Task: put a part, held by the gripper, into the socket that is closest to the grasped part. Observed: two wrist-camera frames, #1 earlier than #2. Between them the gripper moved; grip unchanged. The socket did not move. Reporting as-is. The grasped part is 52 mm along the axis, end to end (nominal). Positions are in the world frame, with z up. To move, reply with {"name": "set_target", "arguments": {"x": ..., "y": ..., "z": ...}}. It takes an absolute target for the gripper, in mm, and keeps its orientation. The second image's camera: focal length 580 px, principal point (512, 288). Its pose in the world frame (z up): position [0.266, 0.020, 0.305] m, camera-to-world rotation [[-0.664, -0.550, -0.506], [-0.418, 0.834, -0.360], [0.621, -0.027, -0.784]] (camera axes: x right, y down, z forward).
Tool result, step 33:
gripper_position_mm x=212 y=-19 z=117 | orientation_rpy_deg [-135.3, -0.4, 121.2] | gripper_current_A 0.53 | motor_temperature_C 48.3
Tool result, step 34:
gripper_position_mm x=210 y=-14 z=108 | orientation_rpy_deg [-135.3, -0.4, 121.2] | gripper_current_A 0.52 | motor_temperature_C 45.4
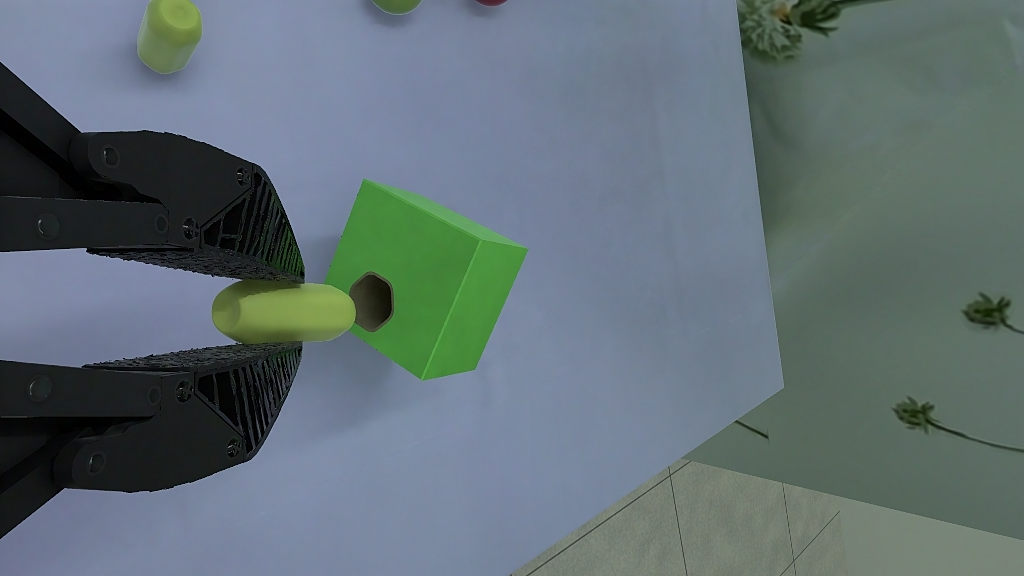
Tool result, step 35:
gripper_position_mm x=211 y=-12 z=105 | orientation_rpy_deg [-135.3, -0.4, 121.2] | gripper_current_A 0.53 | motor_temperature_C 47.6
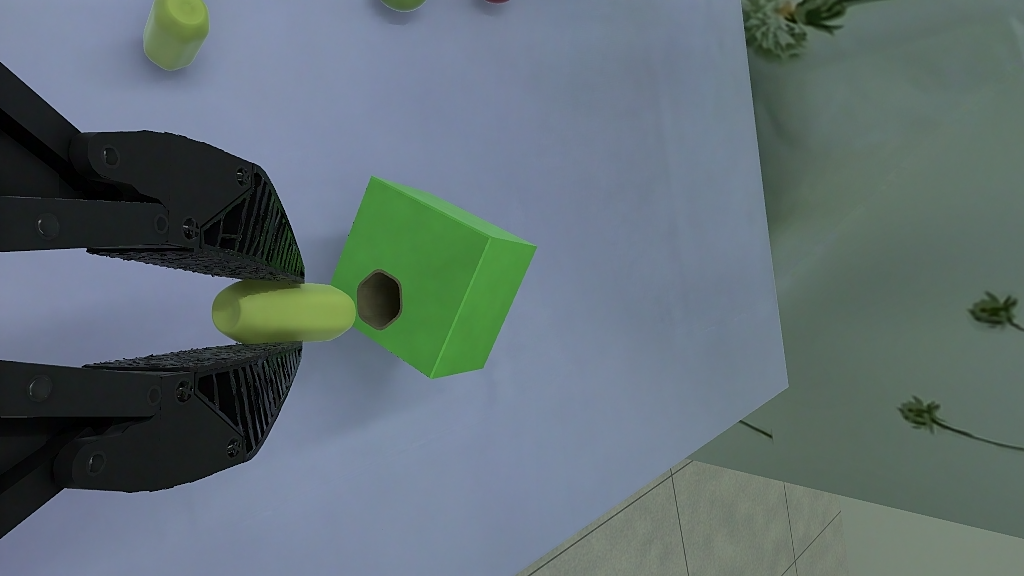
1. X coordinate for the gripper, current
211 mm

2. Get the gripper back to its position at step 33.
{"name": "set_target", "arguments": {"x": 212, "y": -19, "z": 117}}

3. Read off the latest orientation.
[-135.3, -0.4, 121.2]

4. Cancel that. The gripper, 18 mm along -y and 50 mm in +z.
{"name": "set_target", "arguments": {"x": 211, "y": -30, "z": 155}}
